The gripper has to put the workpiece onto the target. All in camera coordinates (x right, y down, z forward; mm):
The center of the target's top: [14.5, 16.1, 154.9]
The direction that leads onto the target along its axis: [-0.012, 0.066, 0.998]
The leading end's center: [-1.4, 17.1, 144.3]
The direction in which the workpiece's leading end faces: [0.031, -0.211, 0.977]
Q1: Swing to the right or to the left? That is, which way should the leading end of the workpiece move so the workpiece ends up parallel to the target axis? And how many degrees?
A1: left, 2°
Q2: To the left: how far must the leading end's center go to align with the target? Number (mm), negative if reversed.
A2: -16.0
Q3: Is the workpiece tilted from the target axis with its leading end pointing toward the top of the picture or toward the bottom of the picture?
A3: up
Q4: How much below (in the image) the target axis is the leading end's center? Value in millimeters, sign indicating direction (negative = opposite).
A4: 1.8
